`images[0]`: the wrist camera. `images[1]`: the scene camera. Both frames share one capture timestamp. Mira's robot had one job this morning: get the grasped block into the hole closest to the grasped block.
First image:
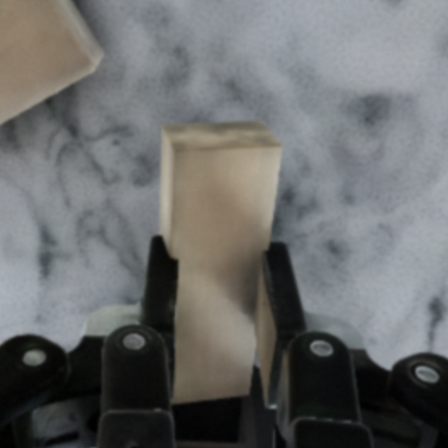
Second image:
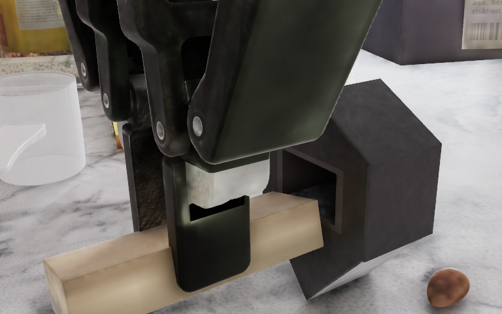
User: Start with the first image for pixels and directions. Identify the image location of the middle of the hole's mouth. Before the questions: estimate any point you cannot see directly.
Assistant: [196, 417]

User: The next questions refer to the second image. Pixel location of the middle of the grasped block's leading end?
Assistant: [297, 217]

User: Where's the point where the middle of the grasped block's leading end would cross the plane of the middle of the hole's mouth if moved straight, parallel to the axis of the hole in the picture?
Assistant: [304, 214]

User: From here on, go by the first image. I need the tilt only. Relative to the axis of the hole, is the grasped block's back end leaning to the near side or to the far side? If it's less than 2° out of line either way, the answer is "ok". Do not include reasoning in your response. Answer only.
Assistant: ok

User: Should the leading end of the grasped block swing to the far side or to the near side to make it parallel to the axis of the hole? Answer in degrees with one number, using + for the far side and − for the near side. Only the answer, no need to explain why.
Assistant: 0

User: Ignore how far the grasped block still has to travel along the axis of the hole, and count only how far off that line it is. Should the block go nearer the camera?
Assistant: Yes

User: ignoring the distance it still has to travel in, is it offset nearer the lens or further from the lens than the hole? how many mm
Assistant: further from the lens, 11 mm

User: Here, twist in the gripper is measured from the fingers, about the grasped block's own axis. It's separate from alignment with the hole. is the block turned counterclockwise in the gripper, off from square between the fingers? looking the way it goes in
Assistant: yes

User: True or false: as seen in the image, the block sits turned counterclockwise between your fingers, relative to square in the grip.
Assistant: True

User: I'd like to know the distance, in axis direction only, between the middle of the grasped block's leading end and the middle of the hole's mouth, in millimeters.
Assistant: 3

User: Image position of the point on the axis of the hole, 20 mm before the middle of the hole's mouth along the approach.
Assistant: [199, 362]

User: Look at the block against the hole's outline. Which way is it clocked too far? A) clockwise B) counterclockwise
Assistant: B

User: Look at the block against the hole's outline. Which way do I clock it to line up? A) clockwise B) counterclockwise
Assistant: A

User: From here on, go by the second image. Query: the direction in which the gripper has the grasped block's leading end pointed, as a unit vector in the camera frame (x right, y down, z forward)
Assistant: [0.84, -0.21, 0.50]

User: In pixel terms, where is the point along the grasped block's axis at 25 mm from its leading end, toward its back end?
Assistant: [229, 239]

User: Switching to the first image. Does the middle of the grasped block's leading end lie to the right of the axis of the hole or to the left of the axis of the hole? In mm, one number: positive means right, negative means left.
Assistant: 1

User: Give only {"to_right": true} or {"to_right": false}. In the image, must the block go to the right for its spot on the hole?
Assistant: {"to_right": false}

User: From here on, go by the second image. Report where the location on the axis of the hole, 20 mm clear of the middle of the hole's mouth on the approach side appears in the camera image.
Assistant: [253, 202]

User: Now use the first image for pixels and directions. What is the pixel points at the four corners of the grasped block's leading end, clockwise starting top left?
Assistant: [154, 369], [235, 360], [249, 395], [164, 406]

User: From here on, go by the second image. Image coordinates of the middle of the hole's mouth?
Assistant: [307, 185]

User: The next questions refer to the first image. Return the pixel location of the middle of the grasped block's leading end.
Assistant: [201, 382]

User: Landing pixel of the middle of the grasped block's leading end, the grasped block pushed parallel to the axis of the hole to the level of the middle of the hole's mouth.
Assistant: [200, 389]

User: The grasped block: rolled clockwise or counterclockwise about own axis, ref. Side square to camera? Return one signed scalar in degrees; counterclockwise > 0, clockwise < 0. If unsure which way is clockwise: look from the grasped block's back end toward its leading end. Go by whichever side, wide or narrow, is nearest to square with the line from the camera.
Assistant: 17

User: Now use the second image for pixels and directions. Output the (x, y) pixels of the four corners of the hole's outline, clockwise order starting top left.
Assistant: [282, 148], [336, 174], [334, 225], [282, 195]

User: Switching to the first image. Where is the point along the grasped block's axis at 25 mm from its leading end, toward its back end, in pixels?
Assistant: [206, 312]
